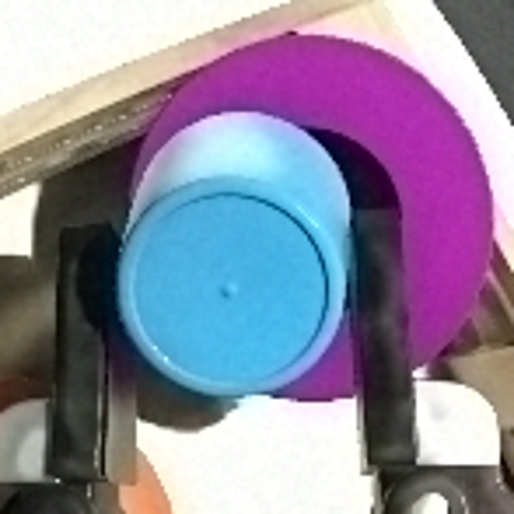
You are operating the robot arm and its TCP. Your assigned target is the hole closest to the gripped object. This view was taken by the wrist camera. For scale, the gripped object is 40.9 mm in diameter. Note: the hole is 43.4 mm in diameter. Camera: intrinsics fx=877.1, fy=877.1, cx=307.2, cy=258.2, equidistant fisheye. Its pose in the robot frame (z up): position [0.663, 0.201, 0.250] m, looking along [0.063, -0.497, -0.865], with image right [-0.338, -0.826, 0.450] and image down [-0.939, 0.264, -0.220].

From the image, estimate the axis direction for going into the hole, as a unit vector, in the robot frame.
[0.17, -0.63, -0.76]
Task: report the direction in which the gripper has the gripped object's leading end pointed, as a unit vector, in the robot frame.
[0.28, -0.51, -0.81]
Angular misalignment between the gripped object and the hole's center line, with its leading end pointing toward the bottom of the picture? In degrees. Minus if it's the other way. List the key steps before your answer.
Leading end at (242, 220)
50 mm back along its center line: (229, 285)
If it were straight, that would be at (170, 266)
The difference has a component of 19.2 px toward the bottom of the picture
At about 7.38 px/mm, that's 19.2 / 7.38 = 2.6 mm
Its tail end leans asin(2.6 / 50) = 3° that way, so its leading end points toward the top of the picture
=> -3
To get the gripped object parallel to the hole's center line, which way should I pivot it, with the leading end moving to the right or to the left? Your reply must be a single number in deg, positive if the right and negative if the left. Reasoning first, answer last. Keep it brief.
Leading end at (242, 220)
50 mm back along its center line: (229, 285)
If it were straight, that would be at (170, 266)
The difference has a component of 57.7 px to the right
At about 7.27 px/mm, that's 57.7 / 7.27 = 7.9 mm
Its tail end leans asin(7.9 / 50) = 9° that way, so its leading end points to the left
=> 9
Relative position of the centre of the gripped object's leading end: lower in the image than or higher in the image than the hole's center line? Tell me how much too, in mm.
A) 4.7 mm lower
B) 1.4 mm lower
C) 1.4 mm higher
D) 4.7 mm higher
D
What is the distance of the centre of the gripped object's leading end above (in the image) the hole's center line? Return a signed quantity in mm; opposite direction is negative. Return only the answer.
4.7
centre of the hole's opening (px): (305, 223)
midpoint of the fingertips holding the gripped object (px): (234, 228)
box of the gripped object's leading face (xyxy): [135, 112, 350, 324]
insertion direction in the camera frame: [0.12, -0.16, 0.98]
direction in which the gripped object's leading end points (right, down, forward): [-0.04, -0.22, 0.98]
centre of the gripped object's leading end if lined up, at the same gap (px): (284, 245)
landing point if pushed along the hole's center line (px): (271, 202)
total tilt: 10°
